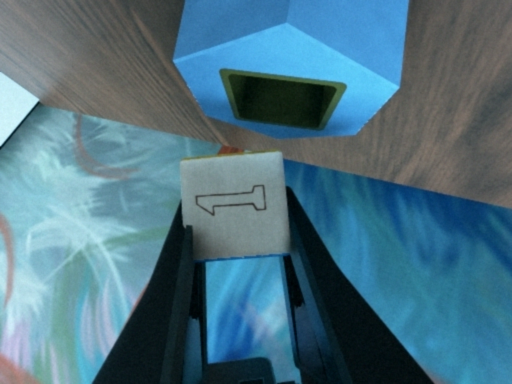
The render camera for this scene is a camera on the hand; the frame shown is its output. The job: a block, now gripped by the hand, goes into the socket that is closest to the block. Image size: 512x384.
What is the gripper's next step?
Tilt the block's rear end 14° to the left, pivoting on its leading end. Move the block 11.6 mm to the right and 5.1 mm toward the viewer. Then guide it straight in.
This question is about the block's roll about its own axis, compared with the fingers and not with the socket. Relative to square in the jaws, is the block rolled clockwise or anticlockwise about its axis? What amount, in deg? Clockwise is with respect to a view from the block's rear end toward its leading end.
7° anticlockwise
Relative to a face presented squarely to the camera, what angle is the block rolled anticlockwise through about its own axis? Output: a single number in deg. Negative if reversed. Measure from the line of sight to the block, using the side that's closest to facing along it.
6
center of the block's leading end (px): (235, 163)
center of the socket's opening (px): (279, 105)
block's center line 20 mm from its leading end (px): (240, 221)
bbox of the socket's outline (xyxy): [226, 73, 338, 128]
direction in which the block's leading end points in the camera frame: [-0.08, -0.99, 0.09]
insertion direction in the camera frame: [0.16, -0.98, 0.11]
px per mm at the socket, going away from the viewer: 1.4
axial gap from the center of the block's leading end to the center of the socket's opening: 21.0 mm
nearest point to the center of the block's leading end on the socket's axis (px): (270, 165)
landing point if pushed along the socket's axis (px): (245, 105)
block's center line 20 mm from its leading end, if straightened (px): (225, 220)
